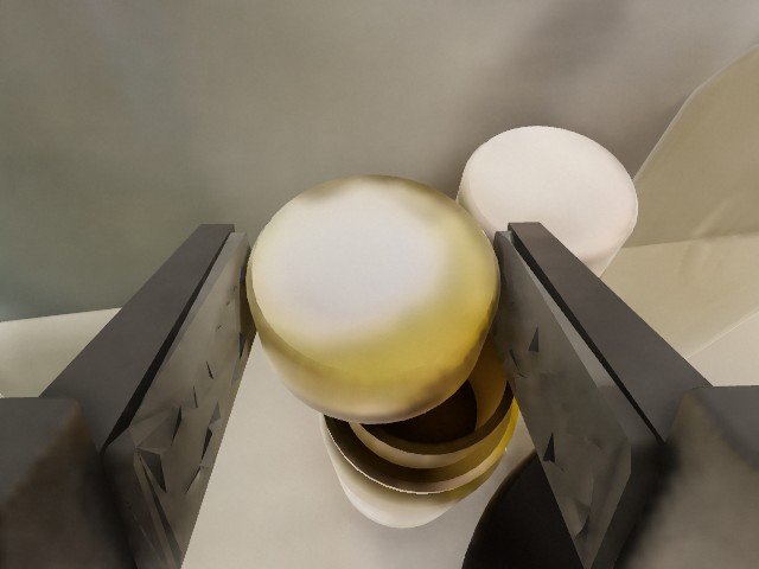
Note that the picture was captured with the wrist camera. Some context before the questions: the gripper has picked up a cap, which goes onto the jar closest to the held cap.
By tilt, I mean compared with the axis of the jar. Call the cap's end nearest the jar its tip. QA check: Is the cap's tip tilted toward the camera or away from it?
The tip is tilted 4° toward the camera.
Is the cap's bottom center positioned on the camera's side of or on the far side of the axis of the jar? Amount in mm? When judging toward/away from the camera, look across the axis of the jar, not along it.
far side, 4 mm
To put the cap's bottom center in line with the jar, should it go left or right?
right
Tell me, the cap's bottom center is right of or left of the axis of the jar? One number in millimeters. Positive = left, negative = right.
8
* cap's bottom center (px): (372, 318)
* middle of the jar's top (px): (426, 360)
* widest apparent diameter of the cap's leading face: 220 px
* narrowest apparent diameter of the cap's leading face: 193 px
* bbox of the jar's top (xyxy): [336, 282, 517, 454]
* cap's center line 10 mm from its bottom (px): (373, 280)
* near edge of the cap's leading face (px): (355, 426)
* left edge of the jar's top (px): (335, 349)
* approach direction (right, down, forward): [-0.01, 0.49, 0.87]
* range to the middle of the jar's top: 7.2 cm
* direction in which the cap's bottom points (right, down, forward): [-0.03, 0.55, 0.84]
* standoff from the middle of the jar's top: 3 mm
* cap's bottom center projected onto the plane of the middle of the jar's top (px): (372, 326)
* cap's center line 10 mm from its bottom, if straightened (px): (372, 284)
